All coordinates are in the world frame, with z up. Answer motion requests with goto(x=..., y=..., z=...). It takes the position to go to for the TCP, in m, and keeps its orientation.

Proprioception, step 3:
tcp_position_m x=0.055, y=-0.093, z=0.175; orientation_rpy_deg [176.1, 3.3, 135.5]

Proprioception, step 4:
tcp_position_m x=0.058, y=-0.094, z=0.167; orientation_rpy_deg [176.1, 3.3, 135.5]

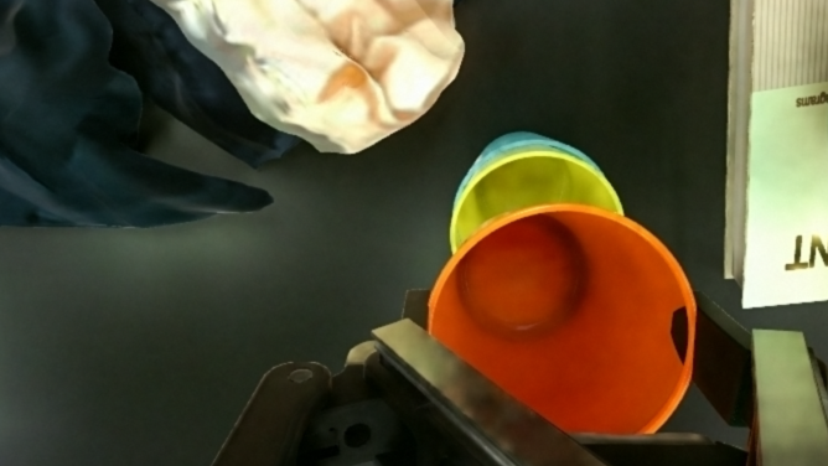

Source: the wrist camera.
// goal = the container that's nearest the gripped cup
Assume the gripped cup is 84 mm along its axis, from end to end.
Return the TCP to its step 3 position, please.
goto(x=0.055, y=-0.093, z=0.175)
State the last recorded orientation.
[176.1, 3.3, 135.5]
